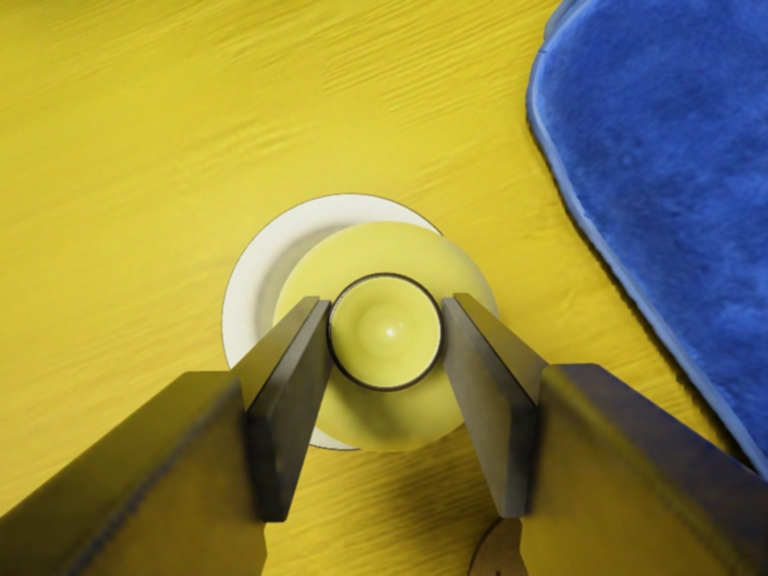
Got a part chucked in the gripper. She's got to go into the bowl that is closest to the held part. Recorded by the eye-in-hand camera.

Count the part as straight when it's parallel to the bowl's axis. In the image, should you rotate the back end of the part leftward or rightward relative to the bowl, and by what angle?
Leftward, 4°
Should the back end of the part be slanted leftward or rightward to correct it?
It should be slanted leftward.
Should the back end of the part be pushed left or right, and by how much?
Left, 4°
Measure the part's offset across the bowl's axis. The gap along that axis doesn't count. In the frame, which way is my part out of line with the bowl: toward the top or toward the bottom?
bottom
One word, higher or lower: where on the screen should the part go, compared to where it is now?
higher
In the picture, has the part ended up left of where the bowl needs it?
No
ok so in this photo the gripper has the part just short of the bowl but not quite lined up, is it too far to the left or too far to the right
too far to the right
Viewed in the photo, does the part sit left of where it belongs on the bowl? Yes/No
No
